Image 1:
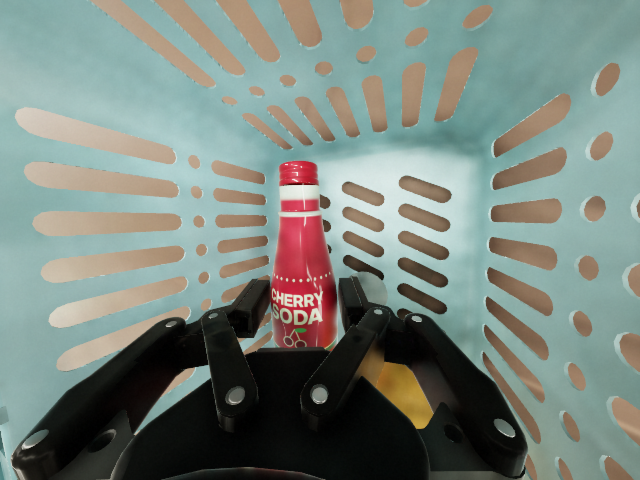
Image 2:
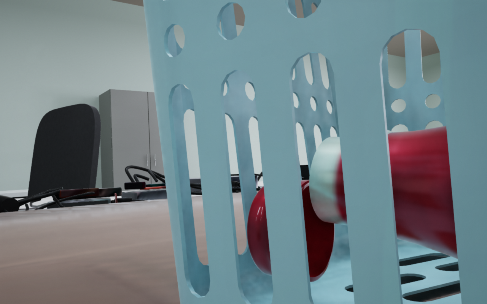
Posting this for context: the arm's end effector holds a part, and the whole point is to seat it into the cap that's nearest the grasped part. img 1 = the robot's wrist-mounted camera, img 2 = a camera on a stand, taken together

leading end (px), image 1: [299, 186]
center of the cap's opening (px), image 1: [299, 186]
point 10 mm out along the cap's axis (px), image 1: [300, 199]
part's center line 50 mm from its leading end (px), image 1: [302, 253]
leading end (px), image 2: [331, 179]
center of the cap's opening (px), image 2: [314, 230]
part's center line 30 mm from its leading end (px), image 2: [424, 186]
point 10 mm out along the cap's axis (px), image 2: [344, 231]
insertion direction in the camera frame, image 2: [-0.80, 0.07, 0.59]
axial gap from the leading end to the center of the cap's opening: 3.1 mm
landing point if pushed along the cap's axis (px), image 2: [323, 179]
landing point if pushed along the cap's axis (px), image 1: [299, 182]
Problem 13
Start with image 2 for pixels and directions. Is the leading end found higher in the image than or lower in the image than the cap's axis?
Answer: higher
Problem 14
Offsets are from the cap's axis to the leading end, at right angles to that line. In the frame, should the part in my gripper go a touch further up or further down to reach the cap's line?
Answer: down
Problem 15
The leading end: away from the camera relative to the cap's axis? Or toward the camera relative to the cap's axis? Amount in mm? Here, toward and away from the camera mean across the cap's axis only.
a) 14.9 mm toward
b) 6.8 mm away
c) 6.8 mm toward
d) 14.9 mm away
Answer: b
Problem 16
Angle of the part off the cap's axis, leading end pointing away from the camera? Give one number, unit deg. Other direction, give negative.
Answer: 3
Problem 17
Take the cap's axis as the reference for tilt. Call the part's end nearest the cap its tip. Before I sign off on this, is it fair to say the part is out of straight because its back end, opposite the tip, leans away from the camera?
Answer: No
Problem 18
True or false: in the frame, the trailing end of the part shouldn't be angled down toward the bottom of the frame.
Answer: True
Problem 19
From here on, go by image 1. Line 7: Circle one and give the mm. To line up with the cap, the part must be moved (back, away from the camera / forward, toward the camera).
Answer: Back, away from the camera, 18.0 mm
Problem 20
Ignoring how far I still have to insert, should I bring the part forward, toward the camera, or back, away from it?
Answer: I should bring it back.
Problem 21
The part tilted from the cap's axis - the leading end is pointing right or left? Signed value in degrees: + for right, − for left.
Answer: 1
